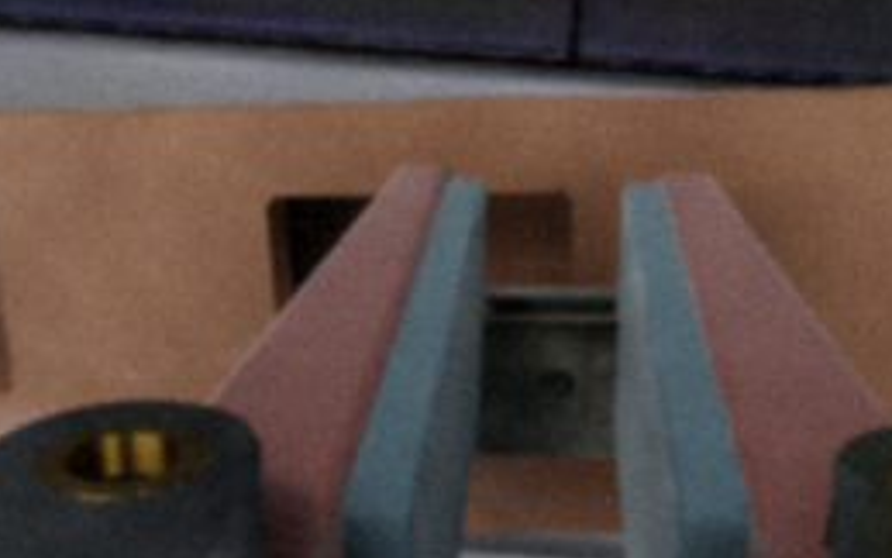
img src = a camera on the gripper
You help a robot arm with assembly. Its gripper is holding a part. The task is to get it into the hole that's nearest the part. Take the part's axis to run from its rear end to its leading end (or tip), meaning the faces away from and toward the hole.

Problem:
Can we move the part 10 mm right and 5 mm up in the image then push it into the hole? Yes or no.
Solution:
No. That move goes the wrong way. Swing the part's rear end 3° up in the image, pivoting on its leading end. Shift the part 10 mm left and 5 mm up in the image. Then push it straight in.
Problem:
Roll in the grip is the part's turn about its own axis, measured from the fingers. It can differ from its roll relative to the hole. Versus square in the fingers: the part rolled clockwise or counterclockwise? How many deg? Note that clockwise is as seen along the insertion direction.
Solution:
counterclockwise, 1°
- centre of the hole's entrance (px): (422, 293)
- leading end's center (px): (526, 352)
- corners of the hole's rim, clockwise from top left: (265, 197), (571, 190), (573, 386), (282, 390)
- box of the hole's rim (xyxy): [265, 190, 573, 390]
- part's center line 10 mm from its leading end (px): (524, 380)
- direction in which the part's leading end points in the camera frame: [0.02, -0.37, 0.93]
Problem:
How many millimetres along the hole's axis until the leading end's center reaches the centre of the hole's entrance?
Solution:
Unclear when looking along the axis: probably 1 to 14 mm. A side view would settle it.
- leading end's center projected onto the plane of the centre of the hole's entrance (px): (527, 347)
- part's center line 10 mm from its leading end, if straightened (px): (522, 375)
